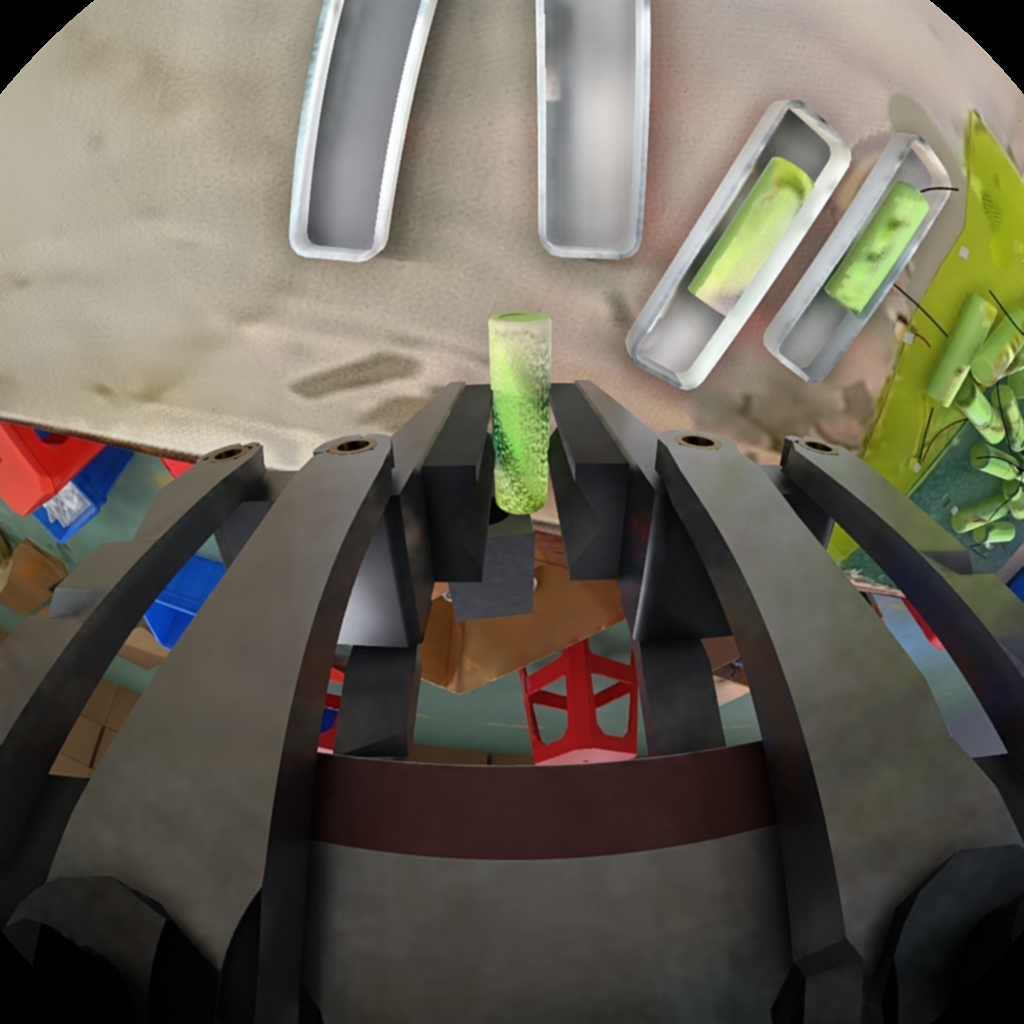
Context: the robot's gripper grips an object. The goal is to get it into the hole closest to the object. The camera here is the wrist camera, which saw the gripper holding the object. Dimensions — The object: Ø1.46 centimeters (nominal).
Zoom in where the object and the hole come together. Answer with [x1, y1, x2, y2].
[390, 330, 710, 650]
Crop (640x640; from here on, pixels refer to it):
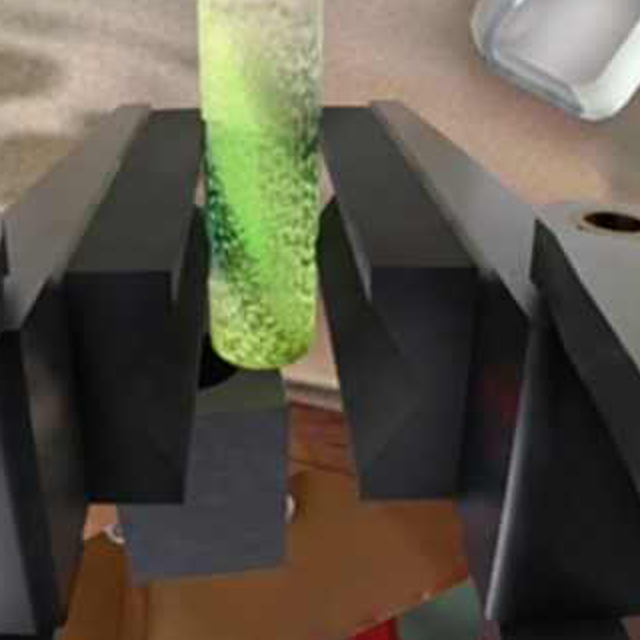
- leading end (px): [263, 341]
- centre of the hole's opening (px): [190, 351]
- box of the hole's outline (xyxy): [135, 314, 246, 391]
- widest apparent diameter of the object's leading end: 104 px
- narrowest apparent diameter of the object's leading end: 58 px
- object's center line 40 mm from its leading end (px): [260, 69]
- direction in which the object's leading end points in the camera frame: [0.02, 0.81, 0.58]
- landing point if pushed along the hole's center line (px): [263, 374]

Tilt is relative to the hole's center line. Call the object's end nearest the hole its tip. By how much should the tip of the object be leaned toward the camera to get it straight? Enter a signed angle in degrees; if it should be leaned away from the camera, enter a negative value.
-8°

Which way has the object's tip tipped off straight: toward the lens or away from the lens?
Toward the lens, by 8°.

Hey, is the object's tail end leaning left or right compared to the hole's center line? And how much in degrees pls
0 degrees

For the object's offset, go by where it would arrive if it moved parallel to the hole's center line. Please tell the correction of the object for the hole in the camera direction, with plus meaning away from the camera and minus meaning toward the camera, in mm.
+5.8 mm

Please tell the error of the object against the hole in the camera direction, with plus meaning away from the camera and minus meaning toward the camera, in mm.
-5.8 mm
